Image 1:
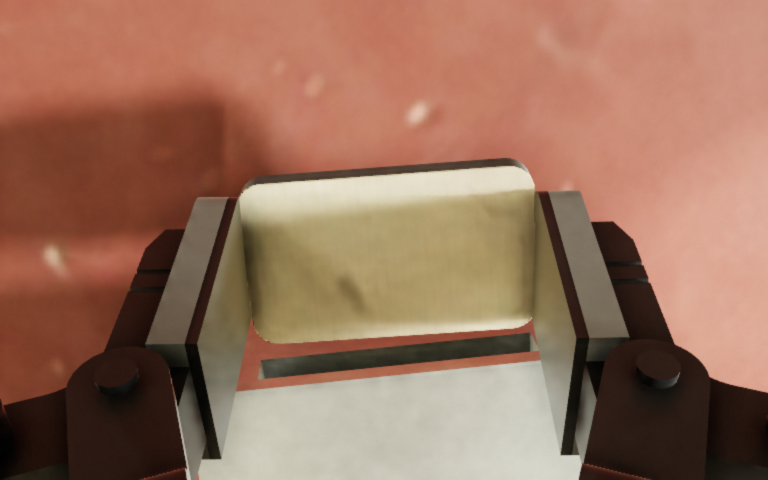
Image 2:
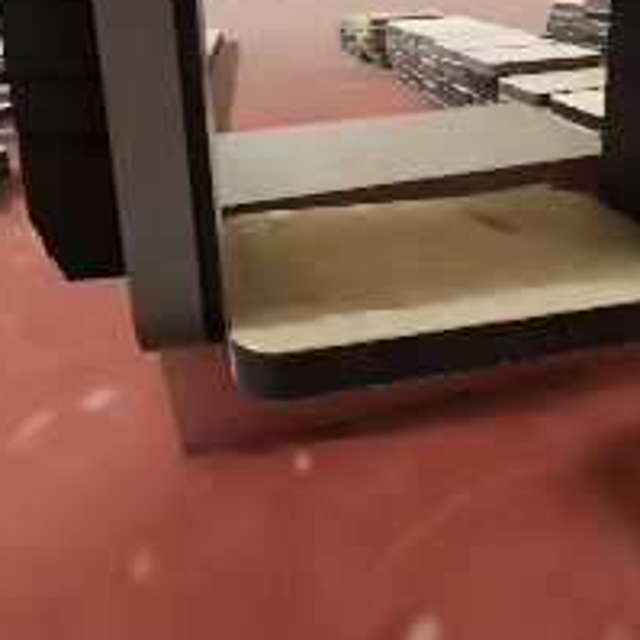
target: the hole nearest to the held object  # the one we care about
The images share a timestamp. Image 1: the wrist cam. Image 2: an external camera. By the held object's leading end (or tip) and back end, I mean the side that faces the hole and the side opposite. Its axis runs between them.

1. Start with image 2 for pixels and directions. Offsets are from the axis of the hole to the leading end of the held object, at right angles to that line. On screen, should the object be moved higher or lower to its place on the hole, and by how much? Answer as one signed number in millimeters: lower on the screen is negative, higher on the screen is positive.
-4.7 mm
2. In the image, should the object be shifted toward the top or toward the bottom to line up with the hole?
Toward the bottom
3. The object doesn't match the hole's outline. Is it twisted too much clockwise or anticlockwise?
clockwise
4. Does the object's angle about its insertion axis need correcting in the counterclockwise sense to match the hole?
Yes.
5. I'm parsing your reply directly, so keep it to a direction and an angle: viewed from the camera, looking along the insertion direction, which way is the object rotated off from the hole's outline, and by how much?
clockwise 4.0°
